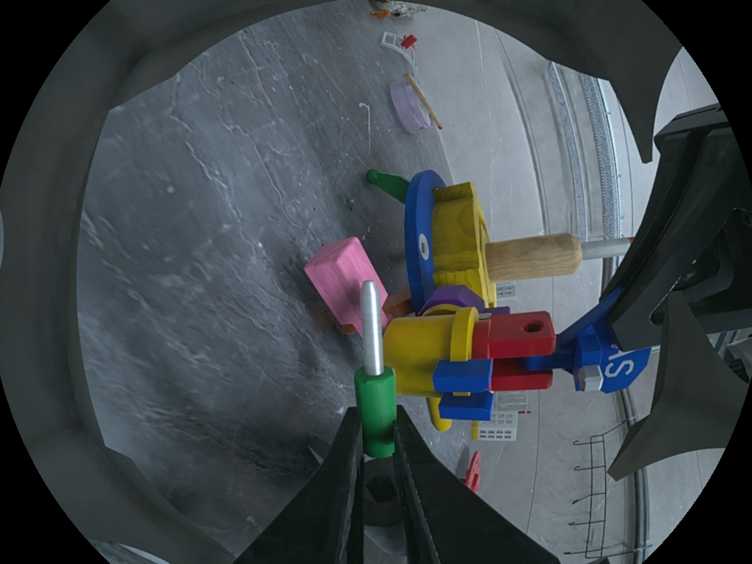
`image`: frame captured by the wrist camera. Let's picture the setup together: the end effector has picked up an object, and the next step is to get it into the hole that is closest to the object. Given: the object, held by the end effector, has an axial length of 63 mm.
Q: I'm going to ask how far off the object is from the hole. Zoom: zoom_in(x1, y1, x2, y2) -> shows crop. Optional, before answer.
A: zoom_in(240, 310, 480, 550)
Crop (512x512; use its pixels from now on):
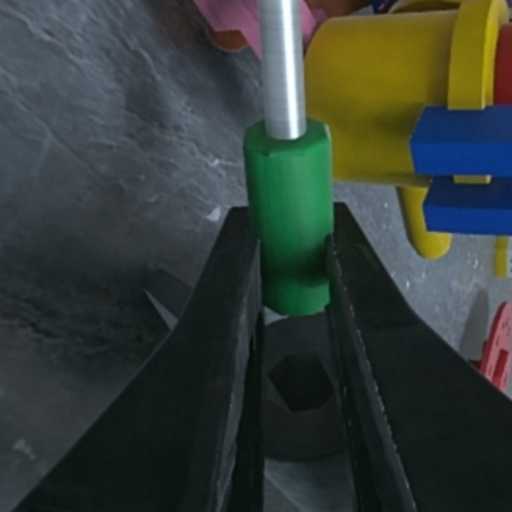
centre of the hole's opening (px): x=302, y=380
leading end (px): x=295, y=294
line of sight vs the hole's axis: 33°
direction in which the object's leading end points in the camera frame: [0.05, 0.99, 0.13]
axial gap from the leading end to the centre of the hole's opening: 2.78 cm
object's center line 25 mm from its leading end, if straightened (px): x=253, y=196
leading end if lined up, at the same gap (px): x=262, y=307
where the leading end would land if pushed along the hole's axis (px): x=330, y=369
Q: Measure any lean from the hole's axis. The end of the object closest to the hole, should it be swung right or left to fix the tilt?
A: It should be swung right.
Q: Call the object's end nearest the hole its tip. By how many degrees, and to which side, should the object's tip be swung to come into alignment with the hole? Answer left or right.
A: 14 degrees, right
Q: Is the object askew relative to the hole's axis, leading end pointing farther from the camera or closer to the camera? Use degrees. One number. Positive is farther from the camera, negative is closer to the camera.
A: -4
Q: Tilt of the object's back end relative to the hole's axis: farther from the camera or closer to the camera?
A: farther
